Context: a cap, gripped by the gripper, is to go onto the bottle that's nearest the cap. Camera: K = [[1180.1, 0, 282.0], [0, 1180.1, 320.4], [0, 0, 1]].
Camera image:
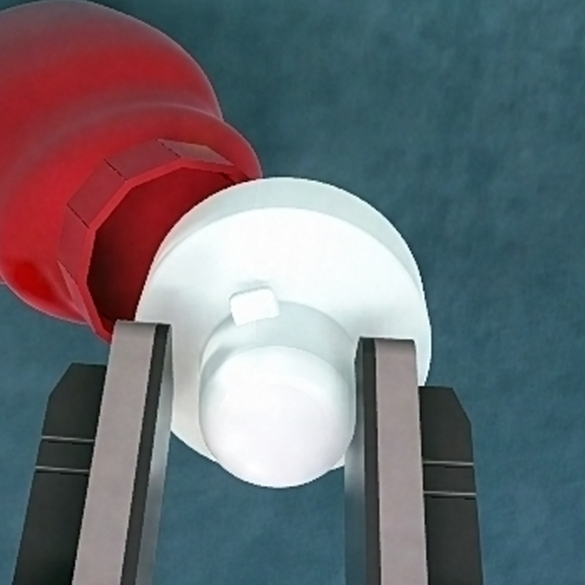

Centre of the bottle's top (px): [186, 267]
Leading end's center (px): [284, 309]
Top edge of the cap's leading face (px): [284, 176]
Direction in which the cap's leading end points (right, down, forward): [0.03, -0.42, 0.91]

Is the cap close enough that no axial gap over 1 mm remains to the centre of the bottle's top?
No
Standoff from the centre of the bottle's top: 21 mm
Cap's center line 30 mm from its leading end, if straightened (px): [379, 393]
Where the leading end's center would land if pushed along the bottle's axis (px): [233, 263]

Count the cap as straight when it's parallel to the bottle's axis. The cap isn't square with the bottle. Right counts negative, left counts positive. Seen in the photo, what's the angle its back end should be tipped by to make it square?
-26°

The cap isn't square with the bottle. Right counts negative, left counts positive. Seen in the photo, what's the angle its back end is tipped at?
26°

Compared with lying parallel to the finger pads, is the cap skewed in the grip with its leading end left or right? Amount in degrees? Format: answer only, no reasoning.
Right, 1°

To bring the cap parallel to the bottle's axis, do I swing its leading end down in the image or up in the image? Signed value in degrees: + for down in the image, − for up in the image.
1

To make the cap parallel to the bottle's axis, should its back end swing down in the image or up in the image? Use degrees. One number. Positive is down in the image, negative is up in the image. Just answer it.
-1
